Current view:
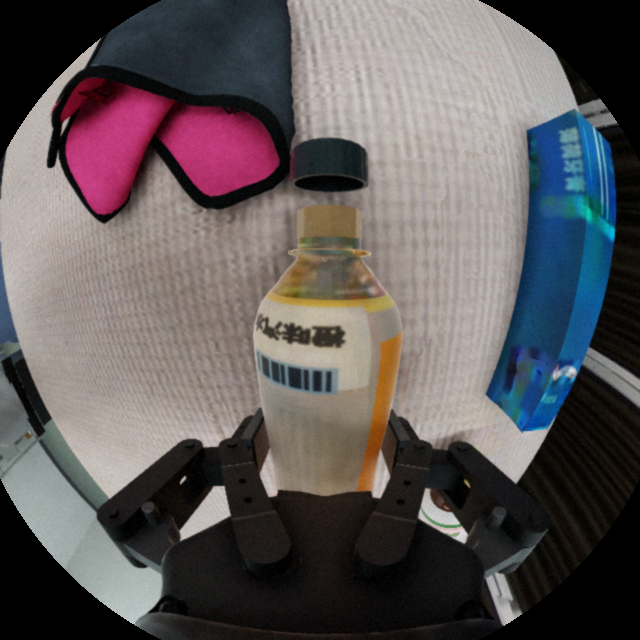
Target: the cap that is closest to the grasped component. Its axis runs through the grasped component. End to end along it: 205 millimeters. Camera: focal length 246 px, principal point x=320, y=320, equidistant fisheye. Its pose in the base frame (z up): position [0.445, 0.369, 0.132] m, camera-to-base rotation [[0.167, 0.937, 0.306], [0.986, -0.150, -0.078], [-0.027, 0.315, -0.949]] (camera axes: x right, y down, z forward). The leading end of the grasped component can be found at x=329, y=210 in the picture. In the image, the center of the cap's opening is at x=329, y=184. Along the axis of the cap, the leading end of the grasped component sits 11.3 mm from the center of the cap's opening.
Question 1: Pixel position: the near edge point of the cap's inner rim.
x=329, y=175
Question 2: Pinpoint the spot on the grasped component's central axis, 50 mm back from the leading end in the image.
x=328, y=331
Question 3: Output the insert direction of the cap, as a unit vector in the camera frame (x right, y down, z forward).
[0.01, -0.95, -0.30]
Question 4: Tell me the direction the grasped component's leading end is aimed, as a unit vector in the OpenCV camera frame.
[0.01, -0.96, -0.26]
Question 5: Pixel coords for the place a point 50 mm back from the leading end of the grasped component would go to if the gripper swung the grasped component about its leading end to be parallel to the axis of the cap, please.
x=327, y=329
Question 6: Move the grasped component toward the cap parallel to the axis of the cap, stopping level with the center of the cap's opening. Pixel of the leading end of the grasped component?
x=330, y=184
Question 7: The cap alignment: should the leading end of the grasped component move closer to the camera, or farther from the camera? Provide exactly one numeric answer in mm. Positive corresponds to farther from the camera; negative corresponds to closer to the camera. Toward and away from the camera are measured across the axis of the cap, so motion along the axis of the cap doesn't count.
+0.1
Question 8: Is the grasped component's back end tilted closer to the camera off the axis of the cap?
Yes
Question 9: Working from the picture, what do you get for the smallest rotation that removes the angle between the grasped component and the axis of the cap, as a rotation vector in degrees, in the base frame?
[0, 2, 0]
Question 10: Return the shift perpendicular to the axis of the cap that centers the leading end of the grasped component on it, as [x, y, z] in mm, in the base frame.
[-0.1, -0.4, -0.1]
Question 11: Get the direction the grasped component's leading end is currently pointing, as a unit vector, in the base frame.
[-0.98, 0.17, -0.05]
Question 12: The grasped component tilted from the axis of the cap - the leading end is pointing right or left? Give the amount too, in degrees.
0°
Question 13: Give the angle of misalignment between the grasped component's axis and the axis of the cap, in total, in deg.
2°
